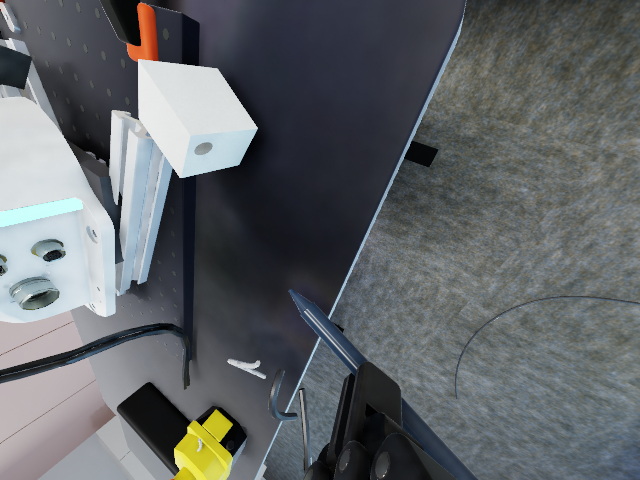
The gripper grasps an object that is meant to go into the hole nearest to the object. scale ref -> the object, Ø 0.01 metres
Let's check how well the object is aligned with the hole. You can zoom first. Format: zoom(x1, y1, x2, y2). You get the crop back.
zoom(110, 130, 380, 400)
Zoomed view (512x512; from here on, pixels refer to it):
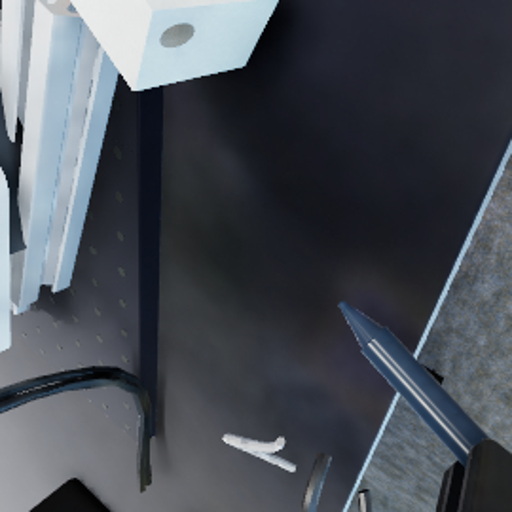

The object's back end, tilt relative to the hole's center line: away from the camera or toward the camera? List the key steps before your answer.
If it were straight, the object would be seen about 98° from end-on
It's seen about 80° from end-on
Its back end leans 98 - 80 = 18° toward the camera, so its leading end points away from the camera
Answer: Toward

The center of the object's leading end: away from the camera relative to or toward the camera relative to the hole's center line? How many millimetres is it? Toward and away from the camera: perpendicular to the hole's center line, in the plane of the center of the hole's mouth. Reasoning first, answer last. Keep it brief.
Leading end at (340, 302), hole at (177, 35)
Gap along the axis ≈ 93.5 mm
Pushed straight in, it lands at (160, 39)
Its miss has a component of 4.7 px toward the camera
Scale that way ≈ 2.02 px/mm
Offset = 4.7 / 2.02 = 2.3 mm
Answer: Toward, 2.3 mm
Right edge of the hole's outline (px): (194, 27)
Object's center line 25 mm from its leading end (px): (399, 366)
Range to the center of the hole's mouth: 15.1 cm
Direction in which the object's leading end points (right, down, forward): [-0.70, -0.67, 0.24]
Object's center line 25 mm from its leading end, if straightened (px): (387, 371)
